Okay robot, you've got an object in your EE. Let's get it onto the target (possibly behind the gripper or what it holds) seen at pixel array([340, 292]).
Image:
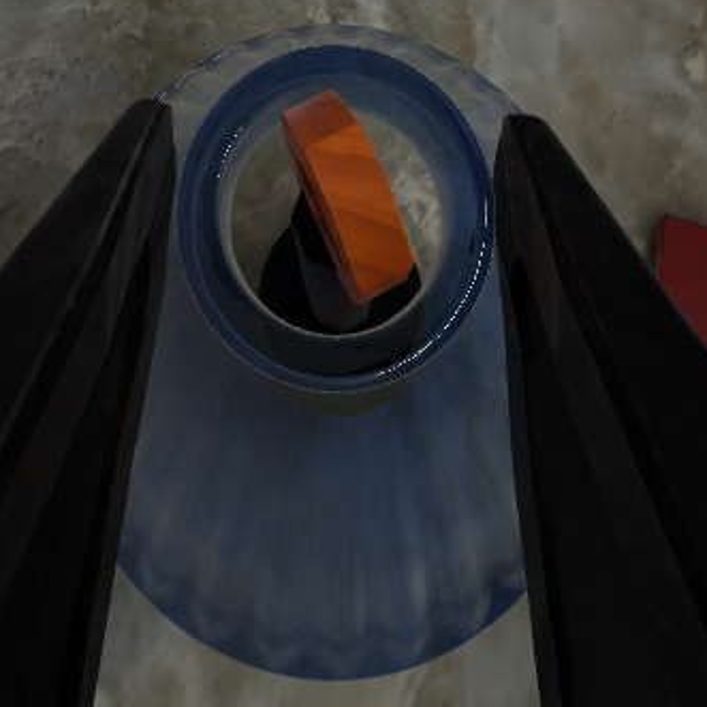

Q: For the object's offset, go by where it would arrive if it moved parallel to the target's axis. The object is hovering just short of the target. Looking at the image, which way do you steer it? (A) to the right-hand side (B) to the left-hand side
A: A
